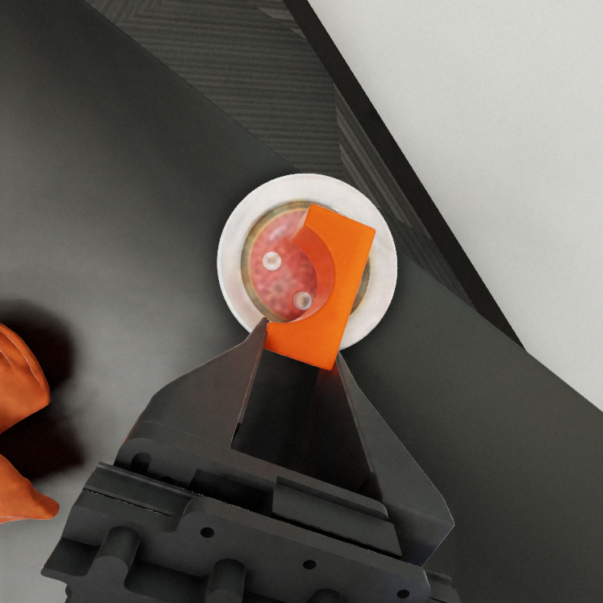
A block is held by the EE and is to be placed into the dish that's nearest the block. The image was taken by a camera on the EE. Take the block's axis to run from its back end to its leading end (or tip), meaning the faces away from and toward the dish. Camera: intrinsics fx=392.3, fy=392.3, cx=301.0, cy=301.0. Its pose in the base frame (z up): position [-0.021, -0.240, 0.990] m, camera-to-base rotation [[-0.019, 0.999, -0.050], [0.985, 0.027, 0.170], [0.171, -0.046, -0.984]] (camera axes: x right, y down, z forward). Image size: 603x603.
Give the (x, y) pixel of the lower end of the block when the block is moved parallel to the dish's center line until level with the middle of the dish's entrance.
[304, 293]
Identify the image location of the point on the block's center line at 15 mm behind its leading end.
[313, 289]
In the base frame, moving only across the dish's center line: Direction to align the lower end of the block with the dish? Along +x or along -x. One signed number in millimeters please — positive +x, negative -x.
-14.2
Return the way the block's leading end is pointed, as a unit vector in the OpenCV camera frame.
[-0.21, 0.09, 0.97]
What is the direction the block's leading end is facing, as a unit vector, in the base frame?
[0.04, -0.03, -1.00]
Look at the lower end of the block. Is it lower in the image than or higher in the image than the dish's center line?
Lower
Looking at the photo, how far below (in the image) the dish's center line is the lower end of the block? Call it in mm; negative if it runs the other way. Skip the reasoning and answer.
+14.2
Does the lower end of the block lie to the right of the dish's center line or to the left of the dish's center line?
Left
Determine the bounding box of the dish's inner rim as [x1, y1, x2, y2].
[222, 178, 393, 351]
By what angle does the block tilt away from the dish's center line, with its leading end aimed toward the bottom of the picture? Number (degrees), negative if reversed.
+2
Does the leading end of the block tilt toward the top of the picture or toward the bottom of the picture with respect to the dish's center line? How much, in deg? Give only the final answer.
2° down
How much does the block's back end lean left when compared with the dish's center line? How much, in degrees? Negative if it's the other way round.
-2
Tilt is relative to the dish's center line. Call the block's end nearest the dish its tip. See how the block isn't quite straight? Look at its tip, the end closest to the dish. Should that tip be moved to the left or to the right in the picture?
Right
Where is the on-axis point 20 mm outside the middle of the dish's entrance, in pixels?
[320, 257]
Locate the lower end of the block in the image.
[305, 293]
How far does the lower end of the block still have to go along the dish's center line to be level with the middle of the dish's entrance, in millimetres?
Unclear when looking along the axis: probably 0 to 13 mm. A side view would settle it.
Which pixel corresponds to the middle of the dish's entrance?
[311, 263]
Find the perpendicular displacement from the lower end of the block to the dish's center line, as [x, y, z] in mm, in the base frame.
[-14.2, 2.9, 0.0]
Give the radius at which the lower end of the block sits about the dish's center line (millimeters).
14.5
